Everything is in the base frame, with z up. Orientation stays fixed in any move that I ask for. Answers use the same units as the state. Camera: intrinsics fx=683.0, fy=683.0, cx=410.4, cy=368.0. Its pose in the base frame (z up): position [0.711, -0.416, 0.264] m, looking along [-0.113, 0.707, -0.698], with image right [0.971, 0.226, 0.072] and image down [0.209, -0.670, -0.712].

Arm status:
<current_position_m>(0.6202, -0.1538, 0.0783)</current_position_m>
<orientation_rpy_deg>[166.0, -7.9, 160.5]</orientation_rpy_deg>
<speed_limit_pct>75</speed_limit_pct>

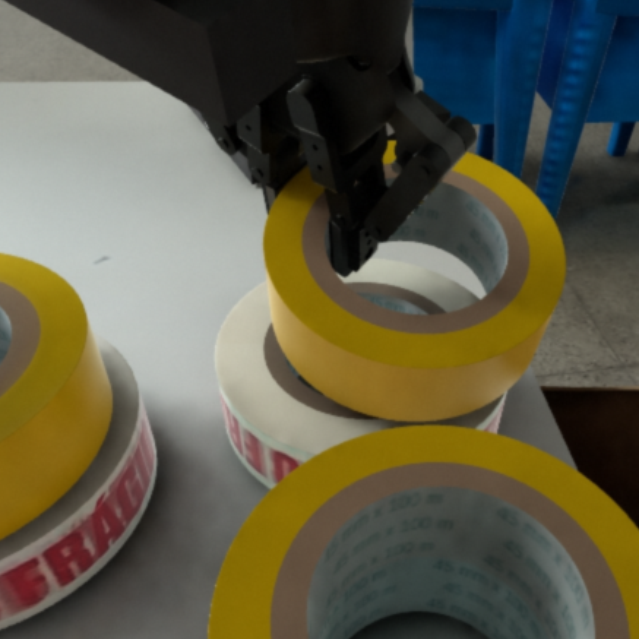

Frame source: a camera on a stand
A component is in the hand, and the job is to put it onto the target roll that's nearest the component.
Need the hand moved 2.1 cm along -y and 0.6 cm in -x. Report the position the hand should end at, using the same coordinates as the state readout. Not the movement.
(0.6142, -0.1748, 0.0783)
